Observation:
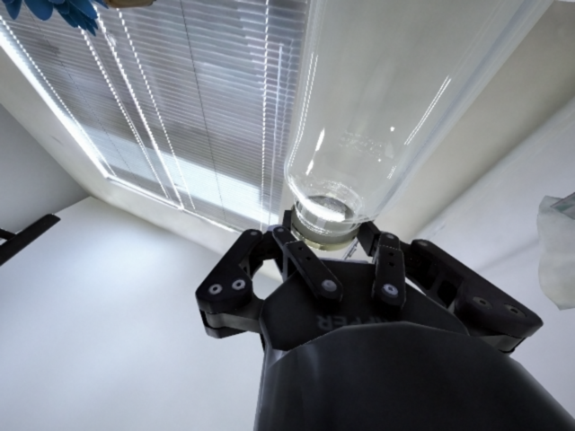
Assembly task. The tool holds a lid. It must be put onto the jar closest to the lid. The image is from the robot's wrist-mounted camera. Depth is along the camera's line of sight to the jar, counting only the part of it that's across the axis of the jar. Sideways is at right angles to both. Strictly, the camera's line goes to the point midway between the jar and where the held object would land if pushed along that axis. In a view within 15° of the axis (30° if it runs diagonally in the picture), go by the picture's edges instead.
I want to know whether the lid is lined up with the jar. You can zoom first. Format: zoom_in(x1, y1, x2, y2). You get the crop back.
zoom_in(270, 170, 380, 280)
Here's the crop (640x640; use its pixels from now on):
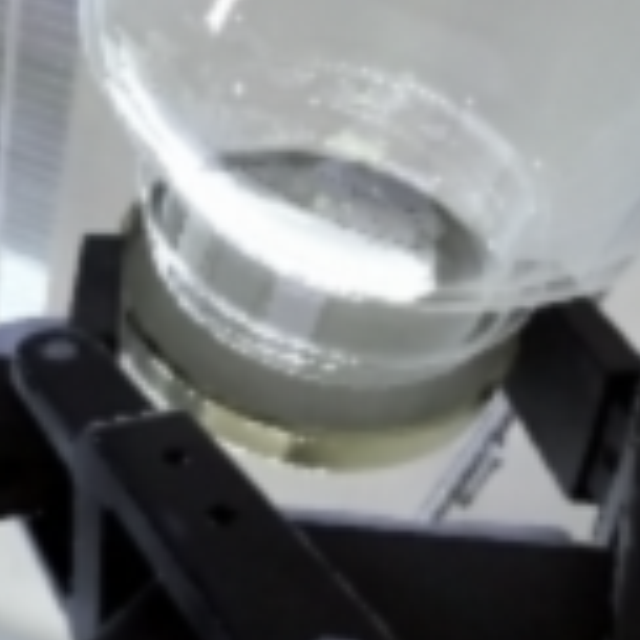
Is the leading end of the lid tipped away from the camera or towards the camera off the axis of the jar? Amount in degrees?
0 deg
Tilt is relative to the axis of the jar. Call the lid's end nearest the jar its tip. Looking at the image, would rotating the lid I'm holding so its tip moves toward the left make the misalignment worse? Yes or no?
Yes
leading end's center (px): [314, 271]
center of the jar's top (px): [321, 243]
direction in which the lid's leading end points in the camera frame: [0.07, -0.70, -0.71]
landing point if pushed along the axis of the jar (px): [325, 245]
